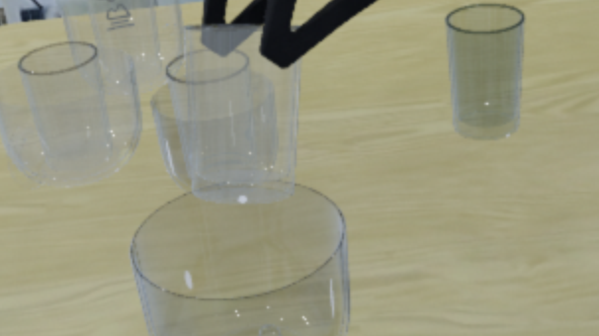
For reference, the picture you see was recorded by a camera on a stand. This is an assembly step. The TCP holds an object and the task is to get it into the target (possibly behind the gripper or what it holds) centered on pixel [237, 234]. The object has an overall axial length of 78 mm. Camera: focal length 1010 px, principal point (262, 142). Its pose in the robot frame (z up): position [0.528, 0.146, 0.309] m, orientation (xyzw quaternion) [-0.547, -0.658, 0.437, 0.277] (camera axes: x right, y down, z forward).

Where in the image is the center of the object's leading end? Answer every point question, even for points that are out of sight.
(243, 195)
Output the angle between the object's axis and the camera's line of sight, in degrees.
79 degrees
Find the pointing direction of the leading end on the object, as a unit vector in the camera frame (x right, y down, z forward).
[0.00, 0.99, 0.13]
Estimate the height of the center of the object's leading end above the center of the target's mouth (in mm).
19 mm
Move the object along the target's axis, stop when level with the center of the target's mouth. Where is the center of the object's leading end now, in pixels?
(248, 229)
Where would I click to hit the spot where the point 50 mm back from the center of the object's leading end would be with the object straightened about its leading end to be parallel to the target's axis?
(229, 97)
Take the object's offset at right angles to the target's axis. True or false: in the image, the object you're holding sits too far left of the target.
False
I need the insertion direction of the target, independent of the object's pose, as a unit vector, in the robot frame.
[0.00, 0.00, -1.00]
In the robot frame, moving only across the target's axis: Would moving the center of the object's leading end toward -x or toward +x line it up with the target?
+x
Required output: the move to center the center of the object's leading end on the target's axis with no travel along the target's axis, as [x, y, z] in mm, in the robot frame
[4.4, -4.0, 0.0]
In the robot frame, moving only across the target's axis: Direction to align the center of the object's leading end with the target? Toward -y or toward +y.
-y
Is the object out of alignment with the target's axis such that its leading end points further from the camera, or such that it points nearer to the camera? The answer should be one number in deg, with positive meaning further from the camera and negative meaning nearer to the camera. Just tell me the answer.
-20
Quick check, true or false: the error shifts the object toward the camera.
False
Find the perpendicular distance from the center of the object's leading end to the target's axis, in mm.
6 mm
